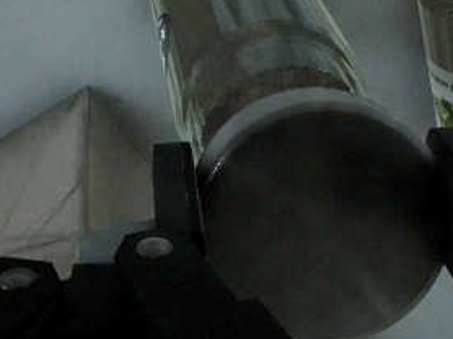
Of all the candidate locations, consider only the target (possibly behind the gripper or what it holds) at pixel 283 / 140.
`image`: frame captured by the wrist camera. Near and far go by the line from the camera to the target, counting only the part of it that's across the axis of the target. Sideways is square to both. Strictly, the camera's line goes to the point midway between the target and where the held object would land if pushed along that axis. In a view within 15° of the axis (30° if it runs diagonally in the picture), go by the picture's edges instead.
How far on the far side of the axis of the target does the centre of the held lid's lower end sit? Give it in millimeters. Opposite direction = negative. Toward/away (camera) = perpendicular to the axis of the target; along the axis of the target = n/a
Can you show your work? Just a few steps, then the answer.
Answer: Leading end at [309, 205], target at [283, 140]
Gap along the axis ≈ 26.4 mm
Pushed straight on, it lands at [279, 131]
Its miss has a component of 9.7 px toward the camera
Scale that way ≈ 3.96 px/mm
Offset = 9.7 / 3.96 = 2.4 mm
=> -2.4
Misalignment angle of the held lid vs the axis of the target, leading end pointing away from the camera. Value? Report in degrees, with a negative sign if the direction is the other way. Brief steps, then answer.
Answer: If it were straight, the held lid would be seen about 39° from end-on
It's seen about 20° from end-on
Its rear end leans 39 - 20 = 19° toward the camera, so its leading end points away from the camera
=> +19
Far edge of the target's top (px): [310, 208]
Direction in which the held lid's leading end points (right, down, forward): [0.01, -0.18, 0.98]
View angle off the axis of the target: 34°
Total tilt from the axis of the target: 19°
